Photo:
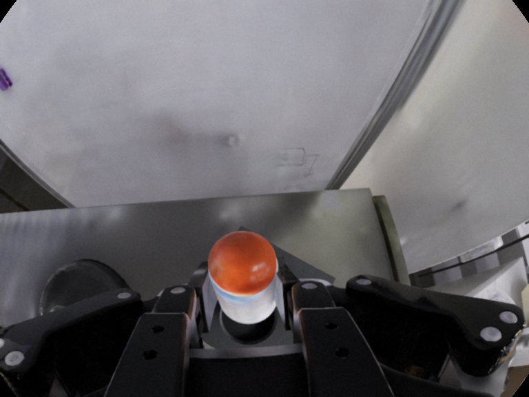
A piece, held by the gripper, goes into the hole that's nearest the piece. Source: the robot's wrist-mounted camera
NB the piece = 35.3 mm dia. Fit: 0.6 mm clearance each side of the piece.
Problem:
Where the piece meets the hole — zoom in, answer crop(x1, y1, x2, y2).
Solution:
crop(190, 240, 340, 390)
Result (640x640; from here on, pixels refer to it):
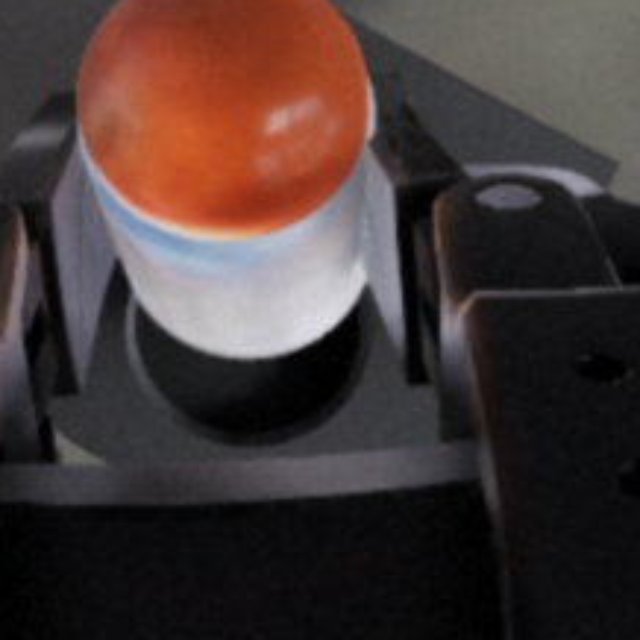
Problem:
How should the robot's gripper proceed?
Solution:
Swing the piece's back end 4° right and 16° toward the bottom of the picture, pivoting on its leading end. Shift the piece 13 mm toward the bottom of the picture. Then guide it straight in.
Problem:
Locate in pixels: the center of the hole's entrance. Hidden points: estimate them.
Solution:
(248, 331)
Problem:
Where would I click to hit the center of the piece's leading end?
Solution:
(247, 244)
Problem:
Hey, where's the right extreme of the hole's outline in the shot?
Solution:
(371, 330)
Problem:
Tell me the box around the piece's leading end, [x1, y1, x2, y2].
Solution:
[126, 136, 370, 360]
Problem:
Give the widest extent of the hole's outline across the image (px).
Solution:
246 px
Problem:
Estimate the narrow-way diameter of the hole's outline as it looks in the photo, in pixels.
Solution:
232 px
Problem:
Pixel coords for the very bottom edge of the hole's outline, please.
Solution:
(247, 447)
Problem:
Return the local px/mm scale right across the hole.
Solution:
6.8
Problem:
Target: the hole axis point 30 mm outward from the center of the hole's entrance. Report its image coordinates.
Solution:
(252, 345)
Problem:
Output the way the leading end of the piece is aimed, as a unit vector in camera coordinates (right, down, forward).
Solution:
[-0.01, 0.69, 0.72]
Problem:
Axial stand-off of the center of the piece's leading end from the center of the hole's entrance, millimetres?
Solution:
Unclear from nearly end-on: about 0 to 15 mm. A look from the side would help.
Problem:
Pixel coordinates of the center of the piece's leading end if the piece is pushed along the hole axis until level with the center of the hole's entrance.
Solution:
(247, 245)
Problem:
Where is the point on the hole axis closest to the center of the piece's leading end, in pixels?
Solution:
(249, 333)
